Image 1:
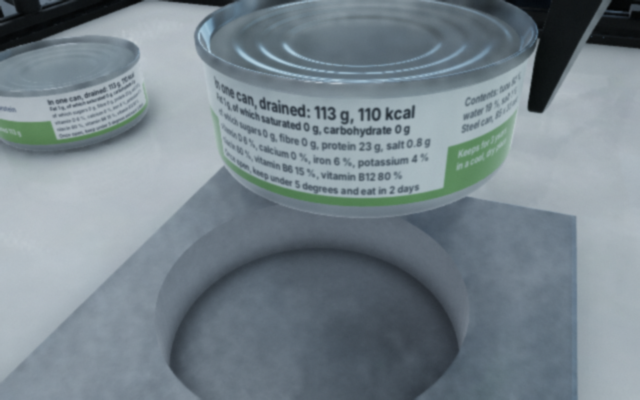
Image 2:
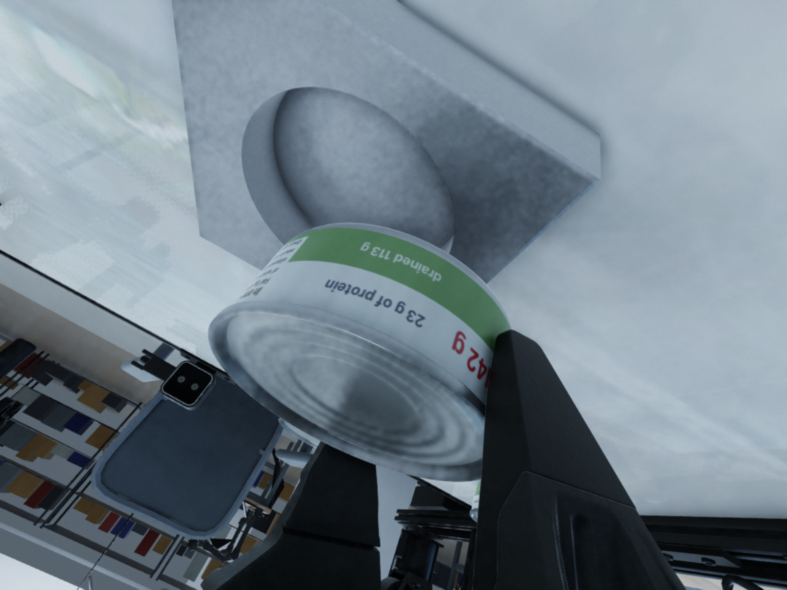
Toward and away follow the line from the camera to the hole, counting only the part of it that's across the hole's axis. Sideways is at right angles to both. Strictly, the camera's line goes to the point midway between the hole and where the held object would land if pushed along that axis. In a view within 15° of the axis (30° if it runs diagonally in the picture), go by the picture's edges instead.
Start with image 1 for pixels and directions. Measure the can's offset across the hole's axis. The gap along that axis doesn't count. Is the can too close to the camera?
No.
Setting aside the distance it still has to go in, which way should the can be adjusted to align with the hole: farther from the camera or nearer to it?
Nearer
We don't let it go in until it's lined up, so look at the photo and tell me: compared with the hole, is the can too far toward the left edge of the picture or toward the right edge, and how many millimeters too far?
Toward the right edge, 14.5 mm
